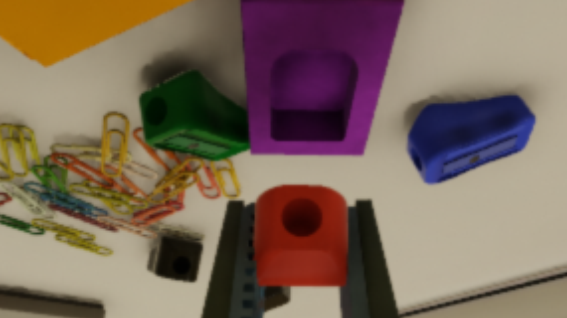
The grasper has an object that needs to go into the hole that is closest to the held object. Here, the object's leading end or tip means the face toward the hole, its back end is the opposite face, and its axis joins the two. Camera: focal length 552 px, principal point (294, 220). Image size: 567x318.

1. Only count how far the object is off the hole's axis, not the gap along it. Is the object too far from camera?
No
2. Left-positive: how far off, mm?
3.1 mm
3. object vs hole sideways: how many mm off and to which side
3.1 mm, left
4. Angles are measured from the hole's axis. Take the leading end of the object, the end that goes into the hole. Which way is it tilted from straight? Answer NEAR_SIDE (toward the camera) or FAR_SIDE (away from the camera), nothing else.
NEAR_SIDE
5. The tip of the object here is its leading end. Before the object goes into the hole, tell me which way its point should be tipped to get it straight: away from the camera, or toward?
Away
